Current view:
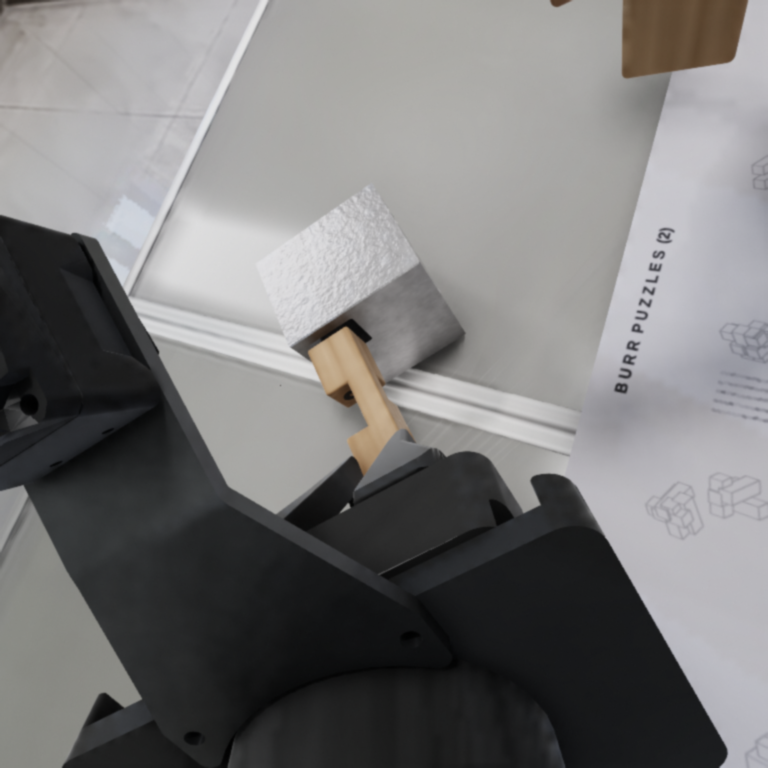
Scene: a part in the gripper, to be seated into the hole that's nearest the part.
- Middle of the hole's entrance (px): (341, 342)
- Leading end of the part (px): (336, 346)
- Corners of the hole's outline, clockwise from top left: (307, 346), (351, 317), (373, 338), (332, 364)
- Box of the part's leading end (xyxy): [306, 324, 366, 366]
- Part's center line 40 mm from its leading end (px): (376, 430)
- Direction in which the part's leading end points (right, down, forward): [-0.40, -0.80, 0.45]
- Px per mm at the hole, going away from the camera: 1.3
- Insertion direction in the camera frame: [-0.39, -0.80, 0.46]
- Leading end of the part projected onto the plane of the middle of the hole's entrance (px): (333, 339)
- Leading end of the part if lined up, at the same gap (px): (344, 349)
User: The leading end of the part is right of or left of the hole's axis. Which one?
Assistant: Left
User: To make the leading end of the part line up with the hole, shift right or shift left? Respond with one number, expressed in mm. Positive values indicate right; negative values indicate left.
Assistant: +2
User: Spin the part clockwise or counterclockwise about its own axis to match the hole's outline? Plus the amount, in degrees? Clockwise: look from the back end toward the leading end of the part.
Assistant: 0°
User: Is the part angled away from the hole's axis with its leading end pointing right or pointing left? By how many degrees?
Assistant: Left, 1°
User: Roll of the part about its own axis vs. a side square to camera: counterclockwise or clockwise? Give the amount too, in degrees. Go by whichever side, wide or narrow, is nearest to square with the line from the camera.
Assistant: Counterclockwise, 15°
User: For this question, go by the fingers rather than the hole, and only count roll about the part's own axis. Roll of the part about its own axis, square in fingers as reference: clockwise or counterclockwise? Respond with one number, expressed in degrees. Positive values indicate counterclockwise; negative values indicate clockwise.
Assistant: 0
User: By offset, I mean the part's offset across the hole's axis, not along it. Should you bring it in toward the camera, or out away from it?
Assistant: Out away from it
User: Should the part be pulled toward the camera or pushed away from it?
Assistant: pushed
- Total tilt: 1°
